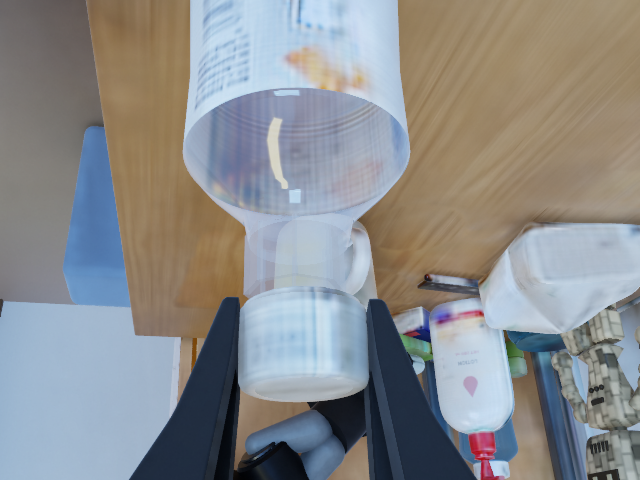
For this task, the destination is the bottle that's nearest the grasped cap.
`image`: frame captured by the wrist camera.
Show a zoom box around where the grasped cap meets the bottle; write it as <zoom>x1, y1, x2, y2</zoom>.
<zoom>170, 200, 380, 410</zoom>
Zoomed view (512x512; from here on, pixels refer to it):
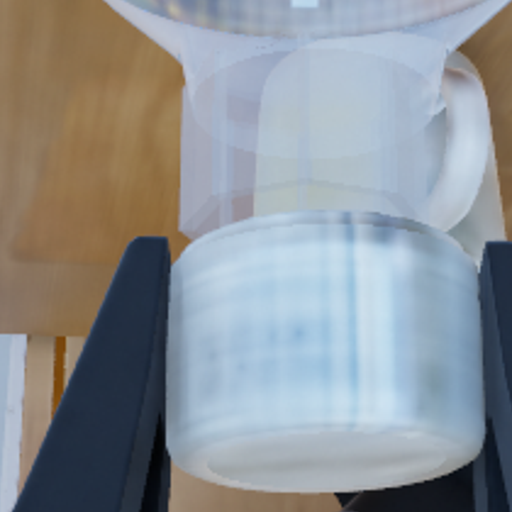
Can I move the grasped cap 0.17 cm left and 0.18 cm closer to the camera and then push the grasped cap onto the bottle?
Not yet. That move goes the wrong way. Move the grasped cap 0.17 cm left and 0.18 cm farther from the camera. Then slide it straight on.
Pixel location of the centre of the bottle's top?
[304, 228]
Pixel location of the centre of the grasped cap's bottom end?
[322, 258]
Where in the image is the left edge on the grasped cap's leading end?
[179, 262]
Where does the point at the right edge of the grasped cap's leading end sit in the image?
[464, 255]
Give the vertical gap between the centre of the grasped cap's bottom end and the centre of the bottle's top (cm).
0.38 cm
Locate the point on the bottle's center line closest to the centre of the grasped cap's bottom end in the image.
[305, 266]
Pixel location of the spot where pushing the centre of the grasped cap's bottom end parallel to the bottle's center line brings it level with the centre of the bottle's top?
[321, 221]
